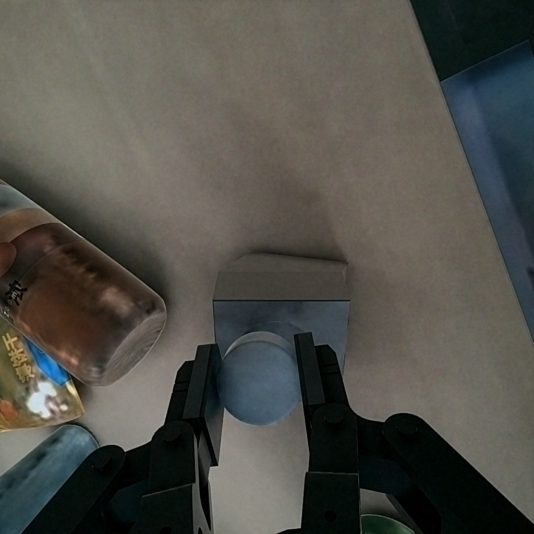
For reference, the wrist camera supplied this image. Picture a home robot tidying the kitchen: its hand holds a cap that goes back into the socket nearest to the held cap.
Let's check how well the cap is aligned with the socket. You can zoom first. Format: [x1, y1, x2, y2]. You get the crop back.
[150, 200, 370, 420]
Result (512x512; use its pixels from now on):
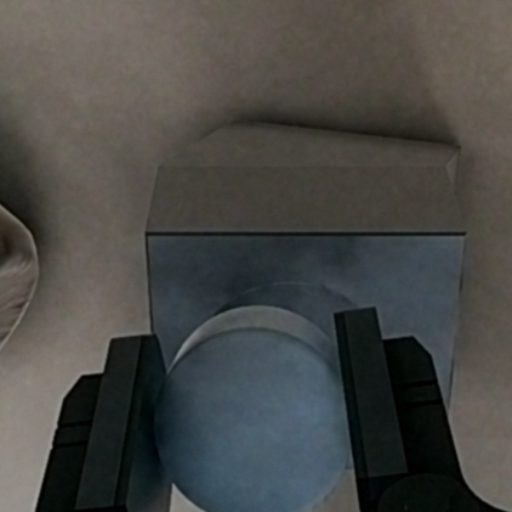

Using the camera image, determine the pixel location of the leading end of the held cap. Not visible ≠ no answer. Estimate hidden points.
[259, 394]

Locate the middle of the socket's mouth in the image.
[289, 357]

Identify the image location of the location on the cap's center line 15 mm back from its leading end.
[254, 424]

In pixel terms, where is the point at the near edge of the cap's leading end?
[259, 303]

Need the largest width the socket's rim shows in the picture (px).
180 px

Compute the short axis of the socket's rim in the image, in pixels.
145 px

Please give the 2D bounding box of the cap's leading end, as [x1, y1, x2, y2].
[168, 303, 350, 483]

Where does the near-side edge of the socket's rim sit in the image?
[289, 281]

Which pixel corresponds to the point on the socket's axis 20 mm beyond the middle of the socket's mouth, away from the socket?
[291, 431]

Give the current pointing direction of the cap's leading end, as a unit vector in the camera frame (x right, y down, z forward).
[0.04, -0.06, 1.00]

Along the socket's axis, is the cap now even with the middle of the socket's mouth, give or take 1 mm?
no

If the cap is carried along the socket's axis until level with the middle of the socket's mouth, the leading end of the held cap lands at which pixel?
[260, 315]

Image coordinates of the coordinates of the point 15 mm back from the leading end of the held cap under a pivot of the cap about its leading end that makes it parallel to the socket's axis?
[258, 460]

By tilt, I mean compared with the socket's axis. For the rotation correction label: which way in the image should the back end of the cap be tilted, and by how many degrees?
Right, 2.3°

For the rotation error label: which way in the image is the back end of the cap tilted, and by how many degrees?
Left, 2.3°

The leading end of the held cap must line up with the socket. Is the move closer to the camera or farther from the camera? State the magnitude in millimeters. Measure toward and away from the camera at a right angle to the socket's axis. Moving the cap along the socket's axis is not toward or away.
farther, 9.6 mm

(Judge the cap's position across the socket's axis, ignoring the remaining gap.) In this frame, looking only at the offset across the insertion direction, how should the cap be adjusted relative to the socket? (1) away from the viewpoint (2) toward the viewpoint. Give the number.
1

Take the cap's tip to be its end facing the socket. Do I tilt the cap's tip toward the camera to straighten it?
Yes.
